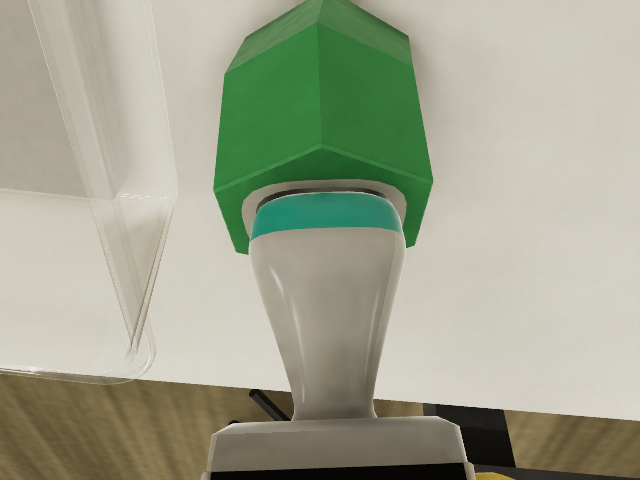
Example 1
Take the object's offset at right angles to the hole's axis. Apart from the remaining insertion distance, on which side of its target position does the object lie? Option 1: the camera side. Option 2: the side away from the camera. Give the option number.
1
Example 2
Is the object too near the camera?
Yes
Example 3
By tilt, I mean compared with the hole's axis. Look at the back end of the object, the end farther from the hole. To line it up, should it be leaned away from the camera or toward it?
Toward it
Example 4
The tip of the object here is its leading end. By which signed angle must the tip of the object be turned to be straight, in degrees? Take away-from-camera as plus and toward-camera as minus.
+8°
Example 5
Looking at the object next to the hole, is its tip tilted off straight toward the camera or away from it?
Its tip is tilted off toward the camera.
